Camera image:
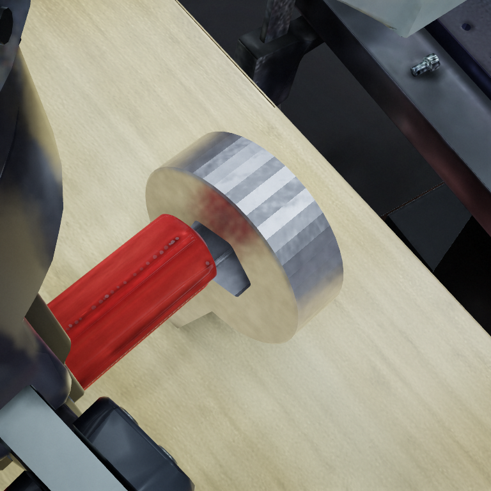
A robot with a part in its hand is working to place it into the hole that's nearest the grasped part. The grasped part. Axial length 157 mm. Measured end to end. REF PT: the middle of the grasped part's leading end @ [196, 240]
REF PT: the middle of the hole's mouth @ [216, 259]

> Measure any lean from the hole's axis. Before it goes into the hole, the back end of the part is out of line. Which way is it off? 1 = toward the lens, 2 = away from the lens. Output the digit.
2
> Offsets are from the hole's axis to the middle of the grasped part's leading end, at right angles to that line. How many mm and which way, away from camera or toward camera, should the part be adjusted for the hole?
4.0 mm away from the camera.
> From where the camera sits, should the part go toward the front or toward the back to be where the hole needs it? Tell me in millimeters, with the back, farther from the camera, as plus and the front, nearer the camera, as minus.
+4.0 mm
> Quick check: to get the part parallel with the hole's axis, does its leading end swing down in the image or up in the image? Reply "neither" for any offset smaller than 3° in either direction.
neither
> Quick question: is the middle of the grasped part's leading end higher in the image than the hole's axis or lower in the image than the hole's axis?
higher
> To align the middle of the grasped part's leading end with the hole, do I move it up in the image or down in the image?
down
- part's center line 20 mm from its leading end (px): [150, 278]
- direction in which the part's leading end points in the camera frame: [0.70, -0.59, 0.41]
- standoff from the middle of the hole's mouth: 2.9 mm
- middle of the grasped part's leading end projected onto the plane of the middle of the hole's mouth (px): [203, 234]
